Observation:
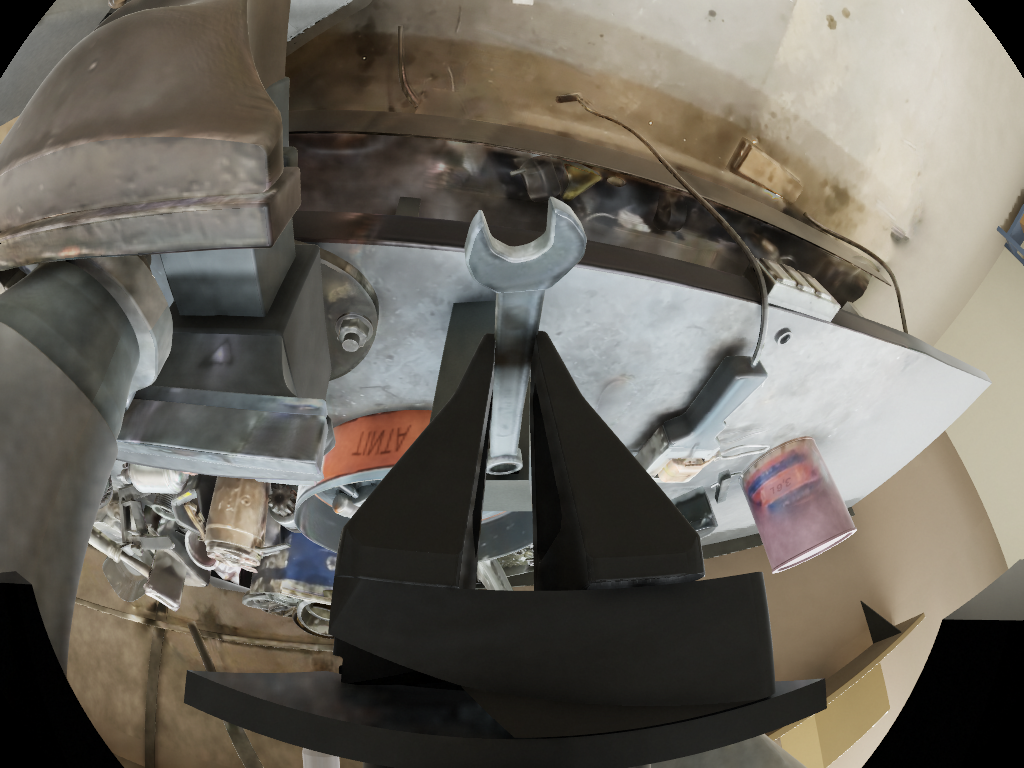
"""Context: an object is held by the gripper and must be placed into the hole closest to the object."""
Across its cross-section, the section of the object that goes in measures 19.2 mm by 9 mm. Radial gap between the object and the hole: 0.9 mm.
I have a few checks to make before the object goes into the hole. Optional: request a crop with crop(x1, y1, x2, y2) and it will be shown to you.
crop(440, 360, 580, 500)
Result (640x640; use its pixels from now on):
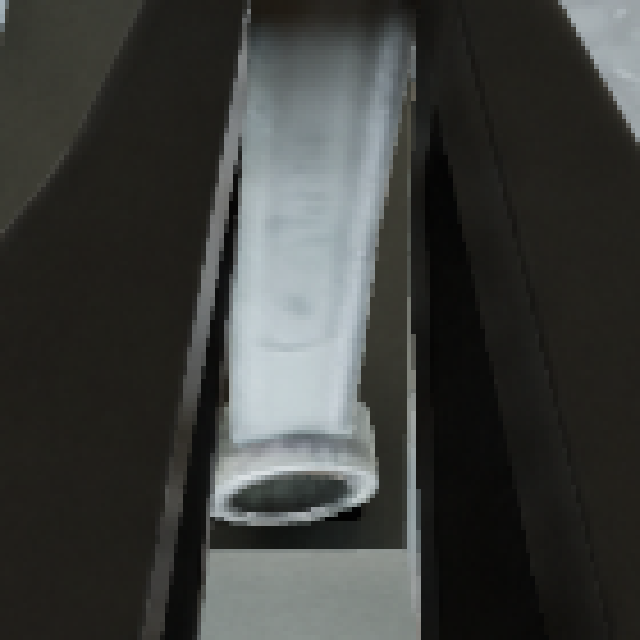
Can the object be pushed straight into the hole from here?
Not yet. Tilt the object's tail end 6 deg left and 11 deg away from the camera, pivoting on its leading end. Twist it 9 deg clockwise, as seen from its tail end. Shift the object 1.1 mm left and 3.5 mm away from the camera. Then push it straight in.
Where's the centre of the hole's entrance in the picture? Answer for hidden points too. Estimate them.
(272, 480)
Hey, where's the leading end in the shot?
(283, 487)
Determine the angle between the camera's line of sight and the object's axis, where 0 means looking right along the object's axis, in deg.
19 deg
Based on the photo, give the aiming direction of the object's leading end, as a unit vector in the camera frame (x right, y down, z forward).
[-0.06, 0.50, 0.86]
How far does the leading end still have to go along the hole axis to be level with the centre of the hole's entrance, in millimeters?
4.2 mm
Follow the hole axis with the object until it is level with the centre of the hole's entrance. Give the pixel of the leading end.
(287, 504)
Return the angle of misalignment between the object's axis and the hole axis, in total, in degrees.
13 deg
